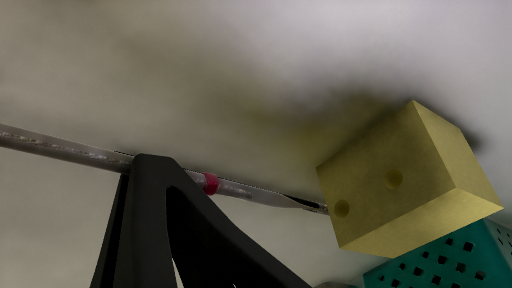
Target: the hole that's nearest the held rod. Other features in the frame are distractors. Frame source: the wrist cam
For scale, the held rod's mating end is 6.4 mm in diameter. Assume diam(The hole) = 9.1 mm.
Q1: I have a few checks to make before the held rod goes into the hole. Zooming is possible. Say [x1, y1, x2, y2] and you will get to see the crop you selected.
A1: [260, 160, 360, 260]
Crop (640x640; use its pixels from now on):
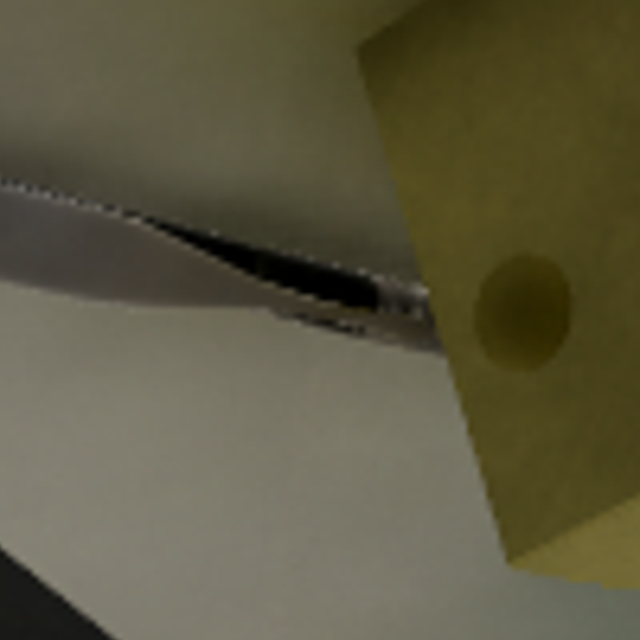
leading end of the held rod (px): [430, 335]
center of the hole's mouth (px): [522, 312]
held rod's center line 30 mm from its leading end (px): [150, 268]
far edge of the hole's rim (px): [476, 300]
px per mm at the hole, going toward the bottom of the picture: 13.5
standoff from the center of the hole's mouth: 3.7 mm
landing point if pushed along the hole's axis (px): [462, 343]
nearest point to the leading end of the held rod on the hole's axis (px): [491, 304]
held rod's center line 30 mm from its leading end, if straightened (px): [145, 262]

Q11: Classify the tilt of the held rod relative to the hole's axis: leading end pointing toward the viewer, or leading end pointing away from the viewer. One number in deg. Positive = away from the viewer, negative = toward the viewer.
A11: 1

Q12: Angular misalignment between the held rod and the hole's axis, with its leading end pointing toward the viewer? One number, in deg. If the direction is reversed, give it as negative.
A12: -1

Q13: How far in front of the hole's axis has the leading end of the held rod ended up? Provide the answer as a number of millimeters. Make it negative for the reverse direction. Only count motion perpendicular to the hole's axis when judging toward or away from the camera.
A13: -4.9

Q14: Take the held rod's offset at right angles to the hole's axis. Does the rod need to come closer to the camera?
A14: Yes.
